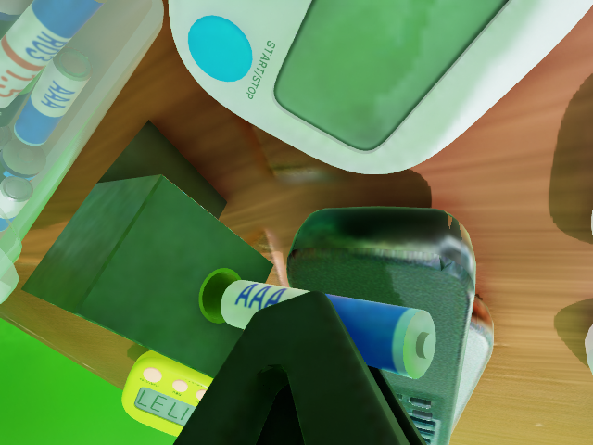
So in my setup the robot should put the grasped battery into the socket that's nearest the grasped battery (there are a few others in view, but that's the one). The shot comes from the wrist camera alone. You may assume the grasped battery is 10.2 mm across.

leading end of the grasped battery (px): [238, 302]
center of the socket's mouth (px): [222, 295]
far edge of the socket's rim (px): [240, 299]
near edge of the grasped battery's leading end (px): [220, 298]
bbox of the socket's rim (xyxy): [202, 271, 240, 319]
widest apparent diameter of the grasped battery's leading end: 47 px
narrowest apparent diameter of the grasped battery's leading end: 35 px
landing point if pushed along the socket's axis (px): [212, 296]
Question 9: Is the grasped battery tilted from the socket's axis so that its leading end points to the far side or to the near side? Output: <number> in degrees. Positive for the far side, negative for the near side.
0
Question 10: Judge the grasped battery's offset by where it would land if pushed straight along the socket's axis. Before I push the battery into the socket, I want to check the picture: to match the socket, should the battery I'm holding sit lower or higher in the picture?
higher
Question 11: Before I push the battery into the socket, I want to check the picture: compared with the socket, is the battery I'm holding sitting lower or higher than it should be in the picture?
lower
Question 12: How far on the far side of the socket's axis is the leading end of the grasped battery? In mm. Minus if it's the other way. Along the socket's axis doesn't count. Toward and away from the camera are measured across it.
-2.6
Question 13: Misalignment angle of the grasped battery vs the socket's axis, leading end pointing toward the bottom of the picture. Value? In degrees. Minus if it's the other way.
0
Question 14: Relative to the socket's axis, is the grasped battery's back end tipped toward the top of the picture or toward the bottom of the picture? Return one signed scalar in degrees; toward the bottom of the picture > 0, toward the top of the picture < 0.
0
